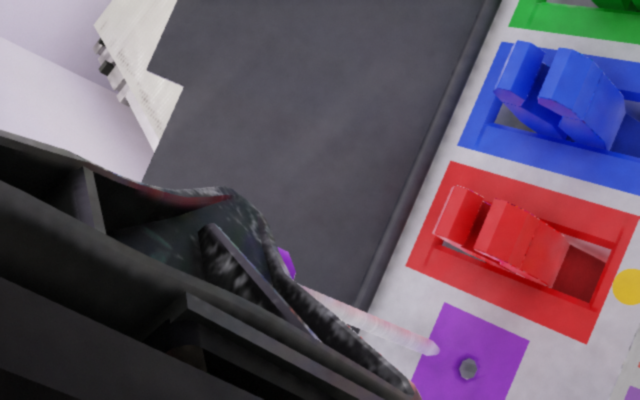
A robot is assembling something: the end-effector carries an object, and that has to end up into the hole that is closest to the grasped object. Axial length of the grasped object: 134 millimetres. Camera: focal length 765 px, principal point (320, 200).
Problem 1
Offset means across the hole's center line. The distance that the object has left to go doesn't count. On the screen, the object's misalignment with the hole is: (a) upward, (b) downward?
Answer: (a) upward

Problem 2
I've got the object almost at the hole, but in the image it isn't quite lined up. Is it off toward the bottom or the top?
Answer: top

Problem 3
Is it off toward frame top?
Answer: Yes

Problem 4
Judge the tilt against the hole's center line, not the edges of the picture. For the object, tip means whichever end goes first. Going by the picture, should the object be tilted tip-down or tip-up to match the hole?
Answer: tip-up

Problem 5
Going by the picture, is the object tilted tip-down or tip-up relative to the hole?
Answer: tip-down

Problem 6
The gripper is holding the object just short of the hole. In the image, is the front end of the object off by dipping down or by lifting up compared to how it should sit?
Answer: down

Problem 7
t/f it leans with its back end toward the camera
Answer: false

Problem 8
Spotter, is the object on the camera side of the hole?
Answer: No

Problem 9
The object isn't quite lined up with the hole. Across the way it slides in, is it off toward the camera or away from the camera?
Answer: away

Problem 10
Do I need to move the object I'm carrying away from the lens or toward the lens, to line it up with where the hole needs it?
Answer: I need to move it toward the lens.
